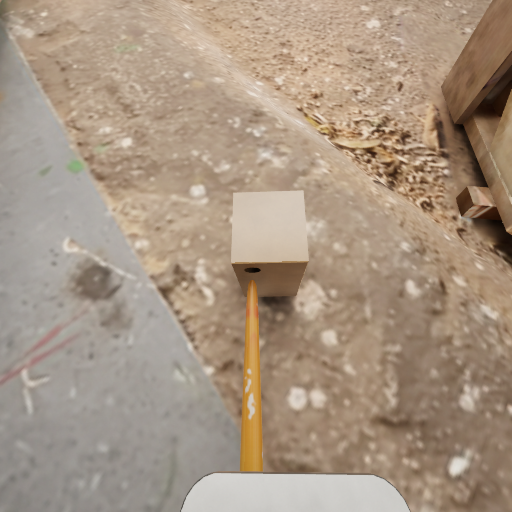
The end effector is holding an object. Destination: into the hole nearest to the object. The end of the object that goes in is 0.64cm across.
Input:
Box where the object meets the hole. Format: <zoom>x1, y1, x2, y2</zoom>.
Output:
<zoom>210, 250, 310, 350</zoom>
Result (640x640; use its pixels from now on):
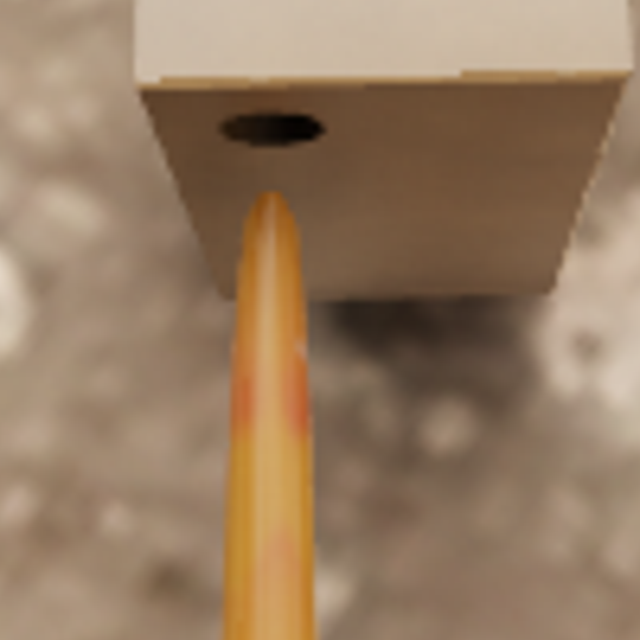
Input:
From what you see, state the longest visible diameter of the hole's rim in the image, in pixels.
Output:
105 px
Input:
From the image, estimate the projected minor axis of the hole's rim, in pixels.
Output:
34 px
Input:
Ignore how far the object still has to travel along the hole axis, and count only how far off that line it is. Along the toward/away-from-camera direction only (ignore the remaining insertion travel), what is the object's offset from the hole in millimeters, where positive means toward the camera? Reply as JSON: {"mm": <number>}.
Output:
{"mm": -8}
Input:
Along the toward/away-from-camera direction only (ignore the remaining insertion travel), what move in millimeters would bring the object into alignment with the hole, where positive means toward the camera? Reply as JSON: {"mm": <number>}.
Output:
{"mm": 8}
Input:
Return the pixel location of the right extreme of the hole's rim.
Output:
(324, 129)
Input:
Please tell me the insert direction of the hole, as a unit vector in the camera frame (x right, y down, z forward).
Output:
[0.00, -0.93, 0.37]
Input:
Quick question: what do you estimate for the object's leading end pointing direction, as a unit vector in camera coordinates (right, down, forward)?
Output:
[0.00, -0.93, 0.37]
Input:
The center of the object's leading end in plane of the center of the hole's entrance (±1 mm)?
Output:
No
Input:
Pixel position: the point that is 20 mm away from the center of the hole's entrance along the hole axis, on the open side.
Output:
(271, 374)
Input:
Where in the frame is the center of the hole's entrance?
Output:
(271, 129)
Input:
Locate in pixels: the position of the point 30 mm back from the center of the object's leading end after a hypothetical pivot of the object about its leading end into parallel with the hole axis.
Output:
(269, 561)
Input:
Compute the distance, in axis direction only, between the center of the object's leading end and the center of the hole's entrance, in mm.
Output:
3 mm
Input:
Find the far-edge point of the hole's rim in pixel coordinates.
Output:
(271, 145)
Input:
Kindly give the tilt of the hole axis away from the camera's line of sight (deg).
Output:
71.4 degrees
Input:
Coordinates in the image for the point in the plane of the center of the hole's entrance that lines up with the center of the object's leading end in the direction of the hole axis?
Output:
(270, 159)
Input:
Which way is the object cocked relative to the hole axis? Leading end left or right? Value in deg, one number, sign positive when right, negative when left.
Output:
0.1
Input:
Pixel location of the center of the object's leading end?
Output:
(270, 194)
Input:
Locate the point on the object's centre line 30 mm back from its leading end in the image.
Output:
(269, 561)
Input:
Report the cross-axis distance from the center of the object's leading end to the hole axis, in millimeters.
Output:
8 mm
